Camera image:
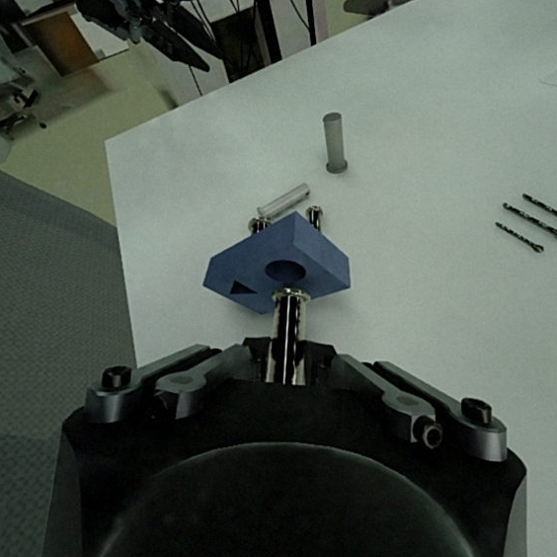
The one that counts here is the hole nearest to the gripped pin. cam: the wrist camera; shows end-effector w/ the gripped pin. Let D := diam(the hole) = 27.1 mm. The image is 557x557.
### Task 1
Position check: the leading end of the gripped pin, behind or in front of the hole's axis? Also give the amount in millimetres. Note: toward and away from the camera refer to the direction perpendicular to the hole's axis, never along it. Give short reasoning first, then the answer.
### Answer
Leading end at [291, 294], hole at [285, 271]
Gap along the axis ≈ 9.2 mm
Pushed straight in, it lands at [292, 282]
Its miss has a component of 9.8 px away from the viewer
Scale that way ≈ 0.76 px/mm
Offset = 9.8 / 0.76 = 12.9 mm
Answer: 12.9 mm behind

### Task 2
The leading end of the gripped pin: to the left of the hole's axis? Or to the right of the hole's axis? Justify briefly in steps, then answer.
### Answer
Leading end at [291, 294], hole at [285, 271]
Gap along the axis ≈ 9.2 mm
Pushed straight in, it lands at [292, 282]
Its miss has a component of 7.9 px to the right
Scale that way ≈ 1.49 px/mm
Offset = 7.9 / 1.49 = 5.3 mm
Answer: Right

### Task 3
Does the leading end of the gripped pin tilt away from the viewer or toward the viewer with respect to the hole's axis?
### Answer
Toward

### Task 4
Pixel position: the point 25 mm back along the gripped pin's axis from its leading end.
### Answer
[288, 332]

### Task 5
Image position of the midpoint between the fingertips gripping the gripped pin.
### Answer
[287, 345]

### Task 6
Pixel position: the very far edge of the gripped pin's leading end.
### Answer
[290, 300]

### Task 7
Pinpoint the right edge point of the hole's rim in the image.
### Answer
[305, 273]

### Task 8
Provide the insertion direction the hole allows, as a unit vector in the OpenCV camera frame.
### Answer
[0.08, -0.79, 0.61]

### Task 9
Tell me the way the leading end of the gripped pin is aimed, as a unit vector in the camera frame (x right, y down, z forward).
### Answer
[0.08, -0.87, 0.49]

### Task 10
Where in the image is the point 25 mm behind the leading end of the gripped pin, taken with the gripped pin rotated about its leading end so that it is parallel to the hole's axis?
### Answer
[288, 331]
